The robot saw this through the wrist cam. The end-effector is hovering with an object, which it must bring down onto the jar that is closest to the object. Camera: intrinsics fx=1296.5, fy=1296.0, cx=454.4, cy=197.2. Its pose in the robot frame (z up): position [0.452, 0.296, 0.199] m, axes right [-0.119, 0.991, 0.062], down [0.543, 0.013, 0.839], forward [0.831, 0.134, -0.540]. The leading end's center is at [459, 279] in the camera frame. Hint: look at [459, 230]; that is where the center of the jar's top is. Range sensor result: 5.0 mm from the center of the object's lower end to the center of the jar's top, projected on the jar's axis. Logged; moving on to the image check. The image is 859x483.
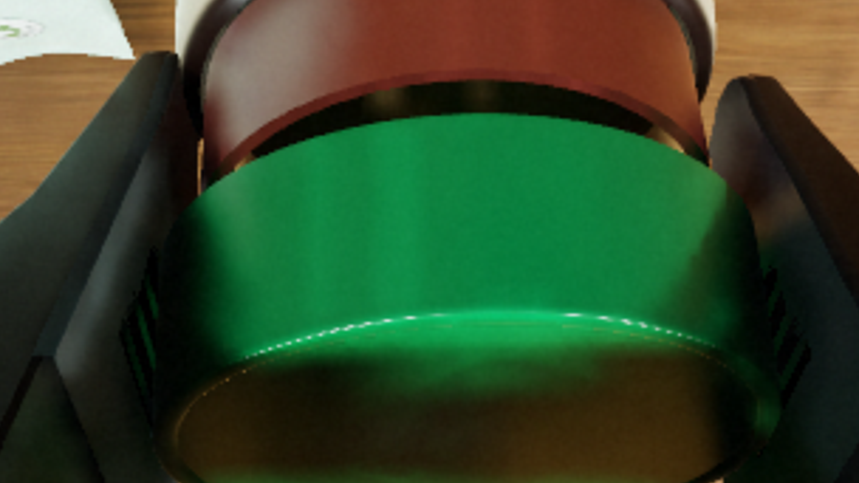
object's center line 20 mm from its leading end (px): [468, 445]
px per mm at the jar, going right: 8.7
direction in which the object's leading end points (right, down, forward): [-0.05, -0.86, 0.51]
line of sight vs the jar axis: 58.8 degrees
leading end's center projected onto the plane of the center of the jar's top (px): [456, 241]
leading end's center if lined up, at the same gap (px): [461, 268]

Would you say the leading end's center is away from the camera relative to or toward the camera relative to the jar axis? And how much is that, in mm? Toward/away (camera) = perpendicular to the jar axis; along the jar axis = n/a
away, 2 mm

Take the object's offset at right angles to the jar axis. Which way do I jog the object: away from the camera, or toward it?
toward

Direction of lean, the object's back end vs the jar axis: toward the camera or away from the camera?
away

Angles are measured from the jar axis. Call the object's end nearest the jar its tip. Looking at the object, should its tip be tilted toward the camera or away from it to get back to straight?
away

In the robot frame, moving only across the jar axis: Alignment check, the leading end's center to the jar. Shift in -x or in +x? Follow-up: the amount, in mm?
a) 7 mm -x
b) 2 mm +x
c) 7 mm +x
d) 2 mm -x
d

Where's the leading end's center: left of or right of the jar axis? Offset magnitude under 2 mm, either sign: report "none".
none

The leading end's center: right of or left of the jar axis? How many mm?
0 mm

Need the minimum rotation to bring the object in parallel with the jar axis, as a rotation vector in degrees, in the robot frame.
[-1, -2, 0]

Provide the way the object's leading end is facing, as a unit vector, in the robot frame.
[-0.03, 0.01, -1.00]

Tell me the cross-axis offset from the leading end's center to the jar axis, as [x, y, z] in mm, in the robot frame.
[-2.4, 0.0, 0.0]
